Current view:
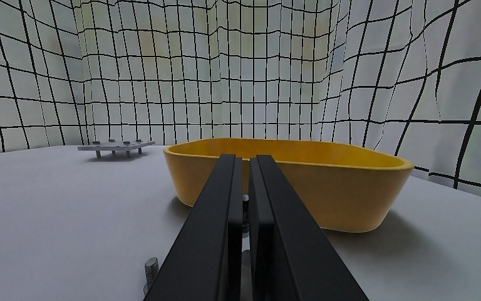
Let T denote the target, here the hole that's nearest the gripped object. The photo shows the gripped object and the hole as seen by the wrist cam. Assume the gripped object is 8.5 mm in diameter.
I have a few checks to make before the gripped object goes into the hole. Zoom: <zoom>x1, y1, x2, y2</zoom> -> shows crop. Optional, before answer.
<zoom>170, 150, 320, 300</zoom>
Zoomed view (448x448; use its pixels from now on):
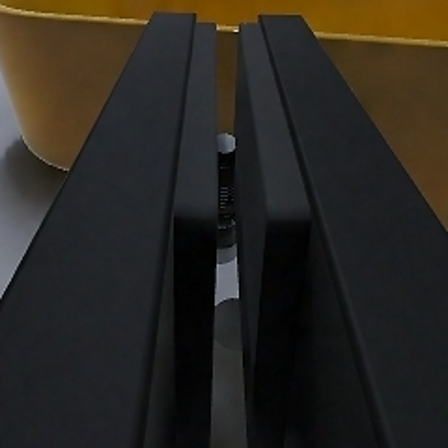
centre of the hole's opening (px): [236, 322]
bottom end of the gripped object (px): [219, 241]
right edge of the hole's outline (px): [264, 324]
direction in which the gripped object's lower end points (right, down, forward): [-0.02, 0.86, 0.51]
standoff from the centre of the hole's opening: 15 mm
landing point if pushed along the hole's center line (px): [218, 311]

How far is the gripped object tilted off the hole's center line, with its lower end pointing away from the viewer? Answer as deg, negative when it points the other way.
20

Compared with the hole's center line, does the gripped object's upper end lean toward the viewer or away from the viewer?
toward

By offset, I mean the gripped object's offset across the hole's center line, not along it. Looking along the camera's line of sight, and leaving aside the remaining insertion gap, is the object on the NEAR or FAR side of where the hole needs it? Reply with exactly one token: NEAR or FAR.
FAR

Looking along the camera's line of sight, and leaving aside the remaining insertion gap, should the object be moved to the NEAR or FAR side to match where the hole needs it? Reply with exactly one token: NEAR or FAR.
NEAR

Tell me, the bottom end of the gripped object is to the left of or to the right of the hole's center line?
left
